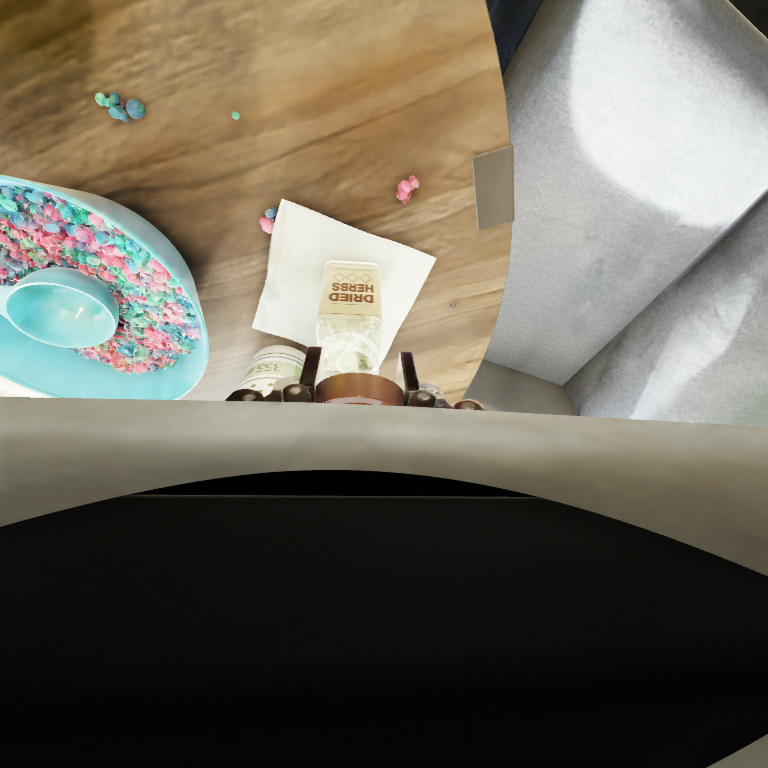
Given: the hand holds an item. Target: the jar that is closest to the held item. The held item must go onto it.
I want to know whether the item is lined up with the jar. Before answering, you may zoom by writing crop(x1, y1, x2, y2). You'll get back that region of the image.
crop(230, 220, 490, 480)
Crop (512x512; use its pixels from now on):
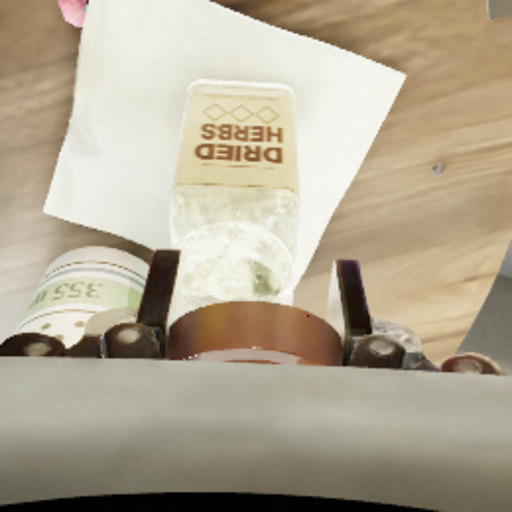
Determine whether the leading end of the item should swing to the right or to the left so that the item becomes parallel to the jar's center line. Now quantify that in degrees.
1° left
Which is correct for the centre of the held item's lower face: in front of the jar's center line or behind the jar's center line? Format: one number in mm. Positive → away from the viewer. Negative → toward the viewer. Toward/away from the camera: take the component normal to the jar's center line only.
-19.2
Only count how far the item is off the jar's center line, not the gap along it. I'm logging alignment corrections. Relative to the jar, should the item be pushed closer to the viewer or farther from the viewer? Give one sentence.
It should be pushed farther from the viewer.
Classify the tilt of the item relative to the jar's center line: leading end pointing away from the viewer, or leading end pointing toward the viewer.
Toward
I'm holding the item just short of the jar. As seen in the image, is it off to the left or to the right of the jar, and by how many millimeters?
To the right, 6.8 mm
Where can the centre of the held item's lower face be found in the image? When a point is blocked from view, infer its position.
(254,347)
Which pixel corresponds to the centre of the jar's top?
(231,295)
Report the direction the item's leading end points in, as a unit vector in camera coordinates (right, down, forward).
[0.01, -0.86, 0.51]
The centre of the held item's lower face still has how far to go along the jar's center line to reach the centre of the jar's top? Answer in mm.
40.7 mm
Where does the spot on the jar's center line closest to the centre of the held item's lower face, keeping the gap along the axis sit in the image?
(226,396)
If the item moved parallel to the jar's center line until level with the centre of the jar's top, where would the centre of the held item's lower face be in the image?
(256,247)
